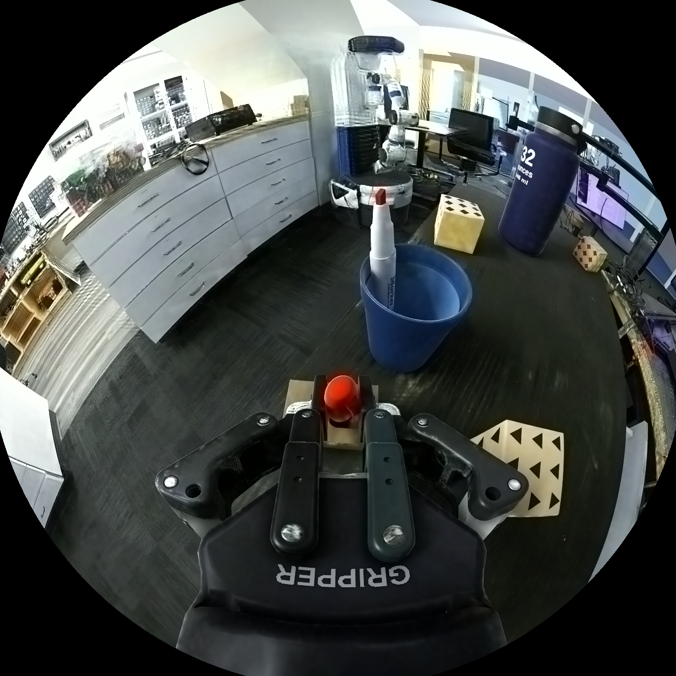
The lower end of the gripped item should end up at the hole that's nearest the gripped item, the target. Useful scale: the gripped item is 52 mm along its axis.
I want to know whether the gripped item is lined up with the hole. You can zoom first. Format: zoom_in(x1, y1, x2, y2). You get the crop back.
zoom_in(280, 340, 390, 450)
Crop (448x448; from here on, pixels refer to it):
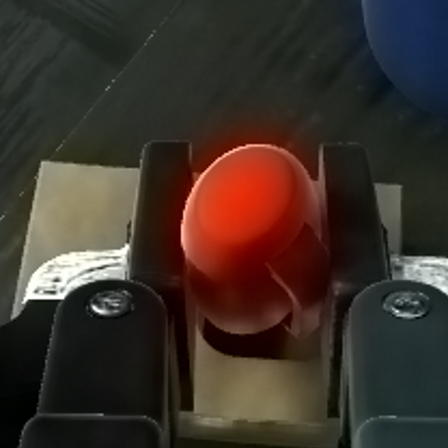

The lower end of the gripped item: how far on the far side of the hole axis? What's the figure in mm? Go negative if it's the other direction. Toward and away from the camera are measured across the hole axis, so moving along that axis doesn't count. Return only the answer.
2

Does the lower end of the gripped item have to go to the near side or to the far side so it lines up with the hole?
Near side

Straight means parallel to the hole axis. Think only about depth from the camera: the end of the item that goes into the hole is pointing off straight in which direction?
Away from the camera

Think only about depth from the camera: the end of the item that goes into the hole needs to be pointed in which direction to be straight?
Toward the camera

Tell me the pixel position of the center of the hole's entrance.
(267, 300)

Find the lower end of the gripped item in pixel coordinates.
(265, 284)

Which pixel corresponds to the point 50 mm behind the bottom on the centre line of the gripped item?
(255, 203)

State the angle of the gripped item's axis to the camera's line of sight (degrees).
11 deg

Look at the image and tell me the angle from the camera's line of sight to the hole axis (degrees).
16 deg

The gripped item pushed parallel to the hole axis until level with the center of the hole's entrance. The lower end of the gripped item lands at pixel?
(266, 288)

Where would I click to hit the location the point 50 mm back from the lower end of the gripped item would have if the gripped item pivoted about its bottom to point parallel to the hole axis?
(251, 159)
